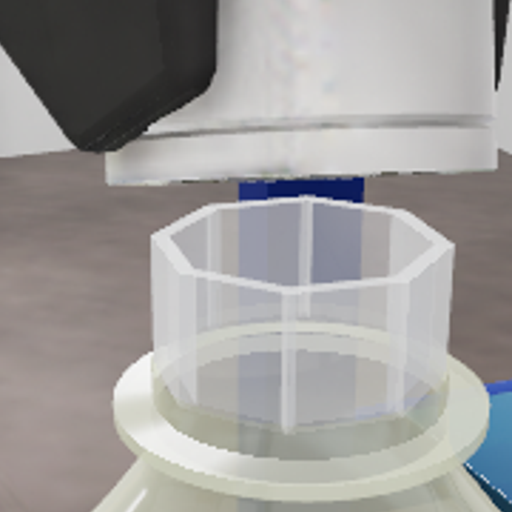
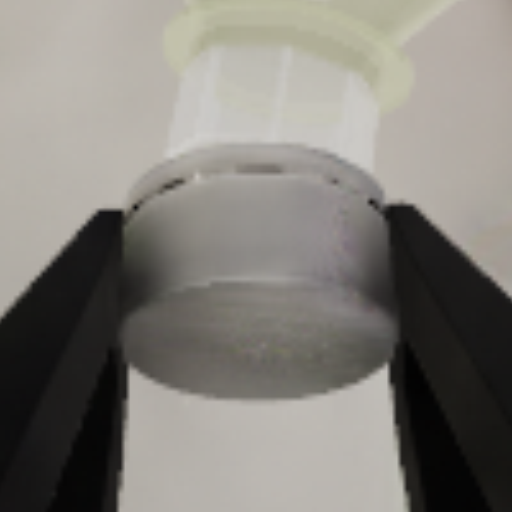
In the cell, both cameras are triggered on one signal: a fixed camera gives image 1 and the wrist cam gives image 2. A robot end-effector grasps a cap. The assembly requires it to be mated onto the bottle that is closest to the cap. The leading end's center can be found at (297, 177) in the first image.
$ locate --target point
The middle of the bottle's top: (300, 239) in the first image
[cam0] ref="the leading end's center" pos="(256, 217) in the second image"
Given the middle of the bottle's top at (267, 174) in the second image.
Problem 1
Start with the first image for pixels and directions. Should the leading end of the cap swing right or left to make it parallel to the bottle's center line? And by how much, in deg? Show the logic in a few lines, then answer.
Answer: Leading end at (297, 177)
10 mm back along its center line: (294, 51)
If it were straight, that would be at (300, 53)
The difference has a component of 5.7 px left
At about 12.76 px/mm, that's 5.7 / 12.76 = 0.4 mm
Its tail end leans asin(0.4 / 10) = 2° that way, so its leading end points right
Final answer: 2° left

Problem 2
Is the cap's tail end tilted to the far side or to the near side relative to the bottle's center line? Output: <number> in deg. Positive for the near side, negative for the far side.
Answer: -17

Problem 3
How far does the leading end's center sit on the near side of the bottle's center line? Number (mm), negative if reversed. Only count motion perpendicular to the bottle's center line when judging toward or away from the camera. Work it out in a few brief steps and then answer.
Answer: The first image: leading end at (297, 177), bottle at (300, 239)
The second image: leading end at (256, 217), bottle at (267, 174)
Let g be the gap along the axis, d the offset away from the first image's camera, and s the offset to the right in the first image
s ≈ -0.3 mm
In the first image it looks 5.0 mm out along the axis: 0.95 g + 0.32 d = 5.0
In the second image it looks -0.4 mm across the axis (right is positive): 0.67 d + 0.74 s = -0.4
Solving: g = 5.4 mm, d = -0.3 mm
Final answer: +0.3
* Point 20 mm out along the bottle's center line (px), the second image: (238, 347)
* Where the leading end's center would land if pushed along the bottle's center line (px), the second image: (263, 173)
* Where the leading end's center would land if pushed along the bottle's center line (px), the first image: (296, 241)
